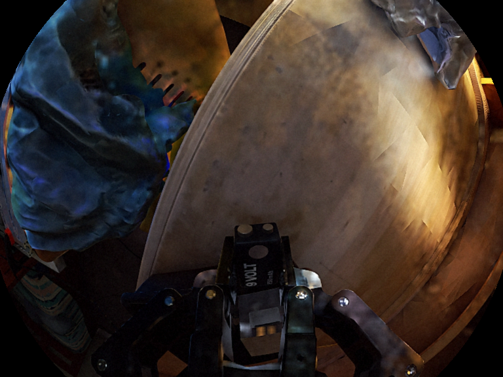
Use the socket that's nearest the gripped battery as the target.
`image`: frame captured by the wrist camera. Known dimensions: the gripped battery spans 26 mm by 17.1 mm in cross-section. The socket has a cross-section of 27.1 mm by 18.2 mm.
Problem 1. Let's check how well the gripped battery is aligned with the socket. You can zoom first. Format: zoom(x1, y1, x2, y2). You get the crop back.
zoom(150, 140, 350, 340)
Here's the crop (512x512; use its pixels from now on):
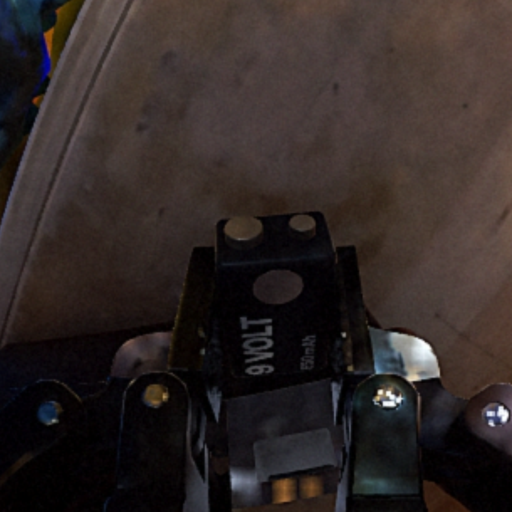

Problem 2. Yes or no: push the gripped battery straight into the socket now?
No. Tilt the gripped battery's tail end 6 degrees to the left and 9 degrees further from the camera, pivoting on its leading end. Shift the gripped battery 2.9 mm to the left and 6.1 mm nearer to the camera. Then push it straight in.

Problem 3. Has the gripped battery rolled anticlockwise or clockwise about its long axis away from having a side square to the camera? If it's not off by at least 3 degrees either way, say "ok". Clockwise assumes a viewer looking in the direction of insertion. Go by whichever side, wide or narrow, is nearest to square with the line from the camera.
anticlockwise

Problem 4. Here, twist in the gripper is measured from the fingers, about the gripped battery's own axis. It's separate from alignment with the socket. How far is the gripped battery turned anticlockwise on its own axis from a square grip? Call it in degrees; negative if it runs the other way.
7

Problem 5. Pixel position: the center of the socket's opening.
[294, 455]

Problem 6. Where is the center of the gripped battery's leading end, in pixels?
[276, 352]

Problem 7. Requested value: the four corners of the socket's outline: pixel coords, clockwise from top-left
[253, 441], [328, 427], [338, 468], [257, 483]

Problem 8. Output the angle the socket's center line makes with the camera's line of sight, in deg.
31 degrees

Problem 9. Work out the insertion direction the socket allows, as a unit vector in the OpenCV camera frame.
[0.18, 0.93, 0.32]

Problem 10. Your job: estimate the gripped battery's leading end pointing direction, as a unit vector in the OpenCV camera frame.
[0.04, 0.89, 0.45]

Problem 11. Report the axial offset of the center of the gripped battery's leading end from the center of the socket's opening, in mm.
48.7 mm

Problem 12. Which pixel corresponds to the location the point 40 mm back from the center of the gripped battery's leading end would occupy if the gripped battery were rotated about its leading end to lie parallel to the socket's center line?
[249, 239]
